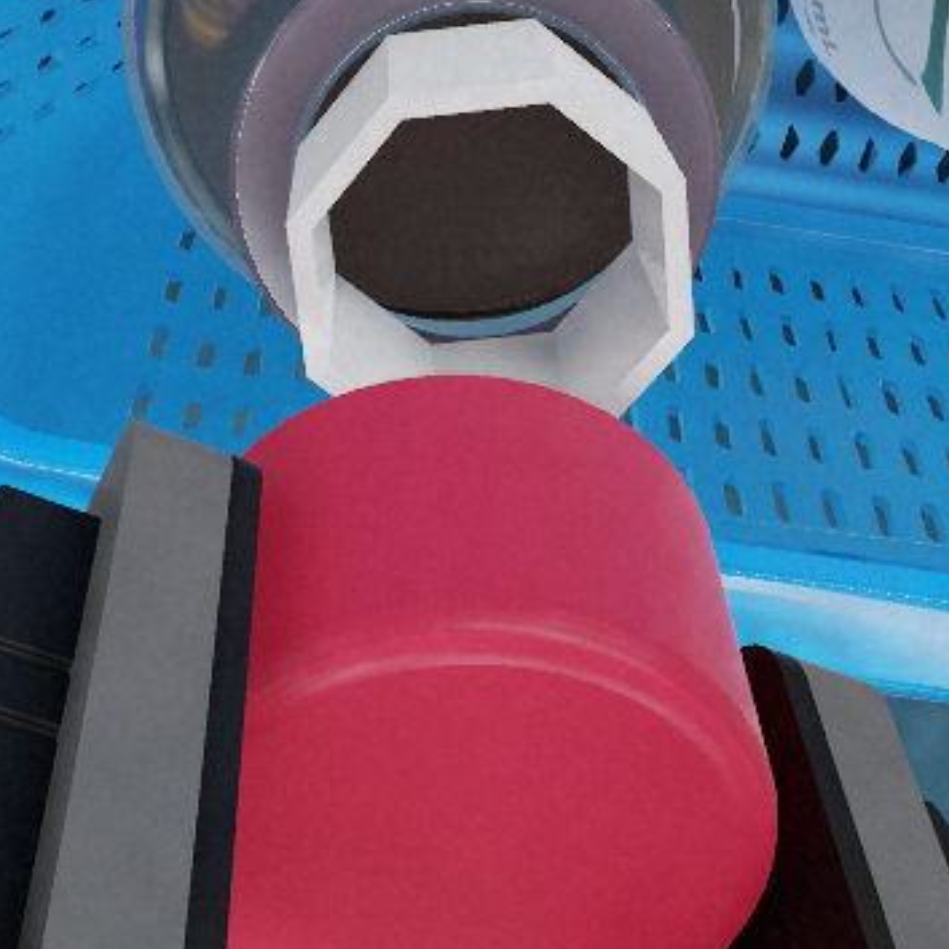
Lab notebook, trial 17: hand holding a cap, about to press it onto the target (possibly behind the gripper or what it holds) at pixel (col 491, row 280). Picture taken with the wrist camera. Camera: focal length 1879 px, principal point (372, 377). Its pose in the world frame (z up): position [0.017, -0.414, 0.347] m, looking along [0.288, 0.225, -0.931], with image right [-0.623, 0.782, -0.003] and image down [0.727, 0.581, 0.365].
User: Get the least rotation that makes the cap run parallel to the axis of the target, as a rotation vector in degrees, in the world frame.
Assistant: [8, -9, 0]
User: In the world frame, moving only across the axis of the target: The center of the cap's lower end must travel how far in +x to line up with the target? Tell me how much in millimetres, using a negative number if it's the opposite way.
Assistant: -13.7
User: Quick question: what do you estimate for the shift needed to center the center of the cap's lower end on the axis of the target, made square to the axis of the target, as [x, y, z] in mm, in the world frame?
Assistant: [-13.7, -7.5, 0.0]
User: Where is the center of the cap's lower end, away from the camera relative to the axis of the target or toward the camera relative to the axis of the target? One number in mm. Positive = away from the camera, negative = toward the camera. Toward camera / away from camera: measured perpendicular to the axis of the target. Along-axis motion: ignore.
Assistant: 14.9
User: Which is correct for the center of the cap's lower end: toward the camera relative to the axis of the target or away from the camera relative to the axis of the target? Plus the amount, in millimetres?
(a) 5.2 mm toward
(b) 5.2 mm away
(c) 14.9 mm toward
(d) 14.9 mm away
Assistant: d
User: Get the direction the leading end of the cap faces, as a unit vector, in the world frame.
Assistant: [-0.15, -0.13, -0.98]
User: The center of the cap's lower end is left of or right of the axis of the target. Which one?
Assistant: Left
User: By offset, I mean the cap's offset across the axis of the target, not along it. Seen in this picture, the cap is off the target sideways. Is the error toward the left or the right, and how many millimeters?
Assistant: Toward the left, 4.6 mm
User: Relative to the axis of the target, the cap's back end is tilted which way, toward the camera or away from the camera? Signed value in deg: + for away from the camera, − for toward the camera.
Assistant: 12
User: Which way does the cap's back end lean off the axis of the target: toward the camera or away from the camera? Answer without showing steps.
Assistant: Away
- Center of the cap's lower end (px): (447, 598)
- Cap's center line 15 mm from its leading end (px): (460, 792)
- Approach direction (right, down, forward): [0.00, -0.37, 0.93]
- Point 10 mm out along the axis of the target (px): (502, 339)
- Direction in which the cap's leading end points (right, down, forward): [-0.01, -0.54, 0.84]
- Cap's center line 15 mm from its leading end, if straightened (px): (458, 744)
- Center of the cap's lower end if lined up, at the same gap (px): (502, 342)
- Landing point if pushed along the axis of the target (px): (441, 517)
